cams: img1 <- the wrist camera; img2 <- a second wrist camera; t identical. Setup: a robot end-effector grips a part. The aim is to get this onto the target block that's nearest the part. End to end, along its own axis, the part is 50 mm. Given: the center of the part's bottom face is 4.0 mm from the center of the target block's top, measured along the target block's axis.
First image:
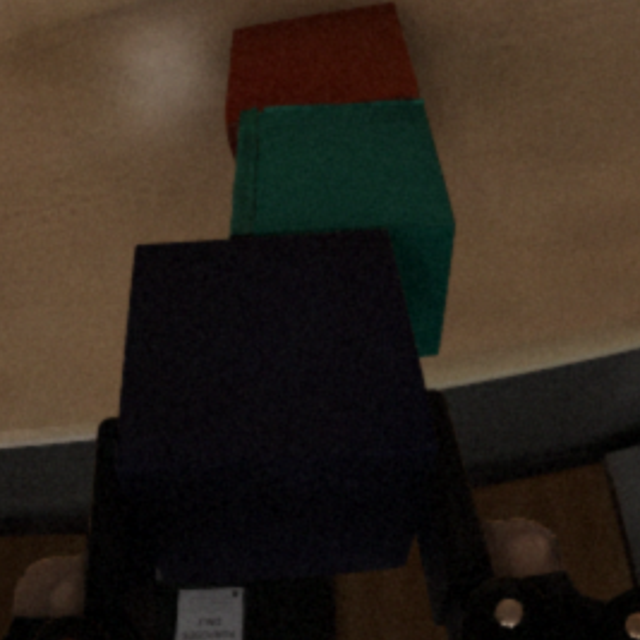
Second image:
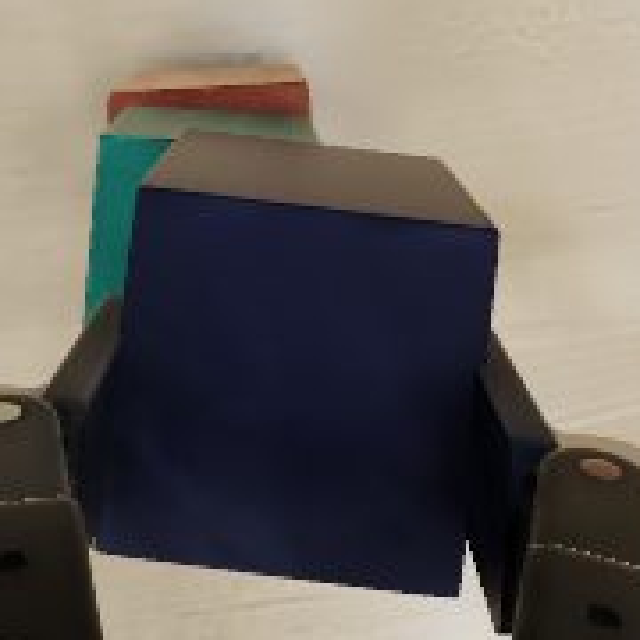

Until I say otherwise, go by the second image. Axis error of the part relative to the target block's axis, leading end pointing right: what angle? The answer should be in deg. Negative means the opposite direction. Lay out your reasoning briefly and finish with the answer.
Leading end at x=297, y=272
50 mm back along its center line: x=298, y=390
If it were straight, that would be at x=320, y=389
The difference has a component of 22.4 px left
At about 7.48 px/mm, that's 22.4 / 7.48 = 3.0 mm
Its tail end leans asin(3.0 / 50) = 3° that way, so its leading end points right
Final answer: 3
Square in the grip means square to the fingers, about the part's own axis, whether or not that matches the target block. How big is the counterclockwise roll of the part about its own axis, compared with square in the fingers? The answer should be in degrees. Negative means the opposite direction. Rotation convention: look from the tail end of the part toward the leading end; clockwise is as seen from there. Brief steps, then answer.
Across its leading end, its midline runs from x=167, y=256 to x=427, y=288
Square in the fingers, that would run from x=167, y=261 to x=428, y=283
So it's rolled about 2° clockwise
Final answer: -2
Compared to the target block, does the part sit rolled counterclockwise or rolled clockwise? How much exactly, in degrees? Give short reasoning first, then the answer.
Across its leading end, its midline runs from x=167, y=256 to x=427, y=288
Matched to the target block, that would run from x=167, y=262 to x=428, y=282
So it's rolled about 3° clockwise
Final answer: 3 degrees clockwise
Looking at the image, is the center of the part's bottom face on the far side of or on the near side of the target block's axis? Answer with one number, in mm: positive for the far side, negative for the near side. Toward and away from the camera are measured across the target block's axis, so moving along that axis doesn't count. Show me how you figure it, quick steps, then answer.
The second image: leading end at x=297, y=272, target block at x=208, y=257
The first image: leading end at x=266, y=318, target block at x=344, y=303
Let g be the gap along the axis, d the offset away from the second image's camera, and s the offset to the right in the second image
s ≈ 16.8 mm
In the second image it looks 1.0 mm out along the axis: 0.28 g + 0.95 d - 0.16 s = 1.0
In the first image it looks 2.1 mm out along the axis: 0.75 g - 0.66 d + 0.05 s = 2.1
Solving: g = 4.0 mm, d = 2.7 mm
Final answer: 2.7
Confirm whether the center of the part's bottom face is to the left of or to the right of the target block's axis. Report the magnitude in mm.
16.8 mm right
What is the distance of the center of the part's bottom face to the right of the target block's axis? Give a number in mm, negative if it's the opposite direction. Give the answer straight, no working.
16.8
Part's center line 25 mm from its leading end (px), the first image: x=273, y=415
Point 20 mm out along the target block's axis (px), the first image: x=350, y=376
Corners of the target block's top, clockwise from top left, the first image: x=227, y=235, x=457, y=222, x=440, y=357, x=250, y=368
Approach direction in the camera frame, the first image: [-0.01, -0.67, 0.74]
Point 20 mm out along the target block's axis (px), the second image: x=204, y=292
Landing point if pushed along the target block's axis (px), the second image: x=296, y=265
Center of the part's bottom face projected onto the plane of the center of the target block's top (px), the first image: x=266, y=305
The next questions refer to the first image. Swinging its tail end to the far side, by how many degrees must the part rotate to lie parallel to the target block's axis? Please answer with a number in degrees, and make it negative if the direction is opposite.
1
